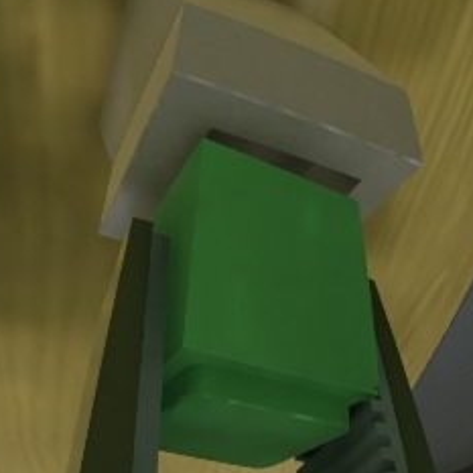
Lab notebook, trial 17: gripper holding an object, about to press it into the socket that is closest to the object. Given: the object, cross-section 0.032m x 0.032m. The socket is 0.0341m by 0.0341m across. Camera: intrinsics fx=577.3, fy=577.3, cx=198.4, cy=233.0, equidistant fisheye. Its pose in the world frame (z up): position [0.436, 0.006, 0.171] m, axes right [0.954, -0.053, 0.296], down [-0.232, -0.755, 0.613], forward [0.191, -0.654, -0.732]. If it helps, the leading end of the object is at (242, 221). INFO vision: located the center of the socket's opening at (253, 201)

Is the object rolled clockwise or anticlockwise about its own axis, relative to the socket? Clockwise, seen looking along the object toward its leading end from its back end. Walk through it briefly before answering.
Across its leading end, its midline runs from (166, 193) to (311, 246)
Matched to the socket, that would run from (164, 196) to (314, 243)
So it's rolled about 4° clockwise
So: Clockwise

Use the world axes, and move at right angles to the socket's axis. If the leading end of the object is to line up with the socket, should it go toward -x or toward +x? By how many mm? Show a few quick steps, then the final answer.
Move to the right ≈ 2.1 mm, along [0.92, -0.03, 0.38]
Move further from the camera ≈ 9.5 mm, along [0.07, -0.97, -0.25]
x: 2.1 × 0.92 + 9.5 × 0.07 = 2.6 mm
So: 2.6 mm +x

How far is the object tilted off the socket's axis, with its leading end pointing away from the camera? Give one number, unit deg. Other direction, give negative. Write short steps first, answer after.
If it were straight, the object would be seen about 55° from end-on
It's seen about 50° from end-on
Its back end leans 55 - 50 = 5° nearer to the camera, so its leading end points further from the camera
So: 5

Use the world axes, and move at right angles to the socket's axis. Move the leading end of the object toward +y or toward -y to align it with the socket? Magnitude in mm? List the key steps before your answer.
Move to the right ≈ 2.1 mm, along [0.92, -0.03, 0.38]
Move further from the camera ≈ 9.5 mm, along [0.07, -0.97, -0.25]
y: 2.1 × -0.03 + 9.5 × -0.97 = -9.3 mm
So: 9.3 mm -y

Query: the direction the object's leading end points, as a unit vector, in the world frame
[0.37, 0.18, -0.91]

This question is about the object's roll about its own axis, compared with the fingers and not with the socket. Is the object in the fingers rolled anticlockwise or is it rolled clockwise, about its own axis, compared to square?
Clockwise

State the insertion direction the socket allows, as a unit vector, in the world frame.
[0.37, 0.25, -0.89]

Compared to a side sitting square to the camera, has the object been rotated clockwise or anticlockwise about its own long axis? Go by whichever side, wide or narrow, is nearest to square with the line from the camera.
Clockwise

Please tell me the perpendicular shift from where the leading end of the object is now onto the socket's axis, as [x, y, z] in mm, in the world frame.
[2.7, -9.2, -1.5]

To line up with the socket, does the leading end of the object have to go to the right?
Yes

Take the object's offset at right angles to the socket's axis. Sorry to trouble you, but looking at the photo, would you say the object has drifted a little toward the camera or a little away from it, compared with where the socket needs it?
toward

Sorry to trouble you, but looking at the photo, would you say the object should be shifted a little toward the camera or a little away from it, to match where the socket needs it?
away
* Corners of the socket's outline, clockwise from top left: (210, 127), (362, 180), (285, 257), (156, 220)
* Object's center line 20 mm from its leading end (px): (239, 310)
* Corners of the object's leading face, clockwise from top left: (202, 136), (359, 200), (271, 284), (136, 239)
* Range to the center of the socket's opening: 12.6 cm
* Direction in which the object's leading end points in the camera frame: [0.07, -0.78, 0.62]
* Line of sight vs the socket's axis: 53°

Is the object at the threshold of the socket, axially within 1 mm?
No
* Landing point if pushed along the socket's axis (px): (244, 172)
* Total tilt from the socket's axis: 5°
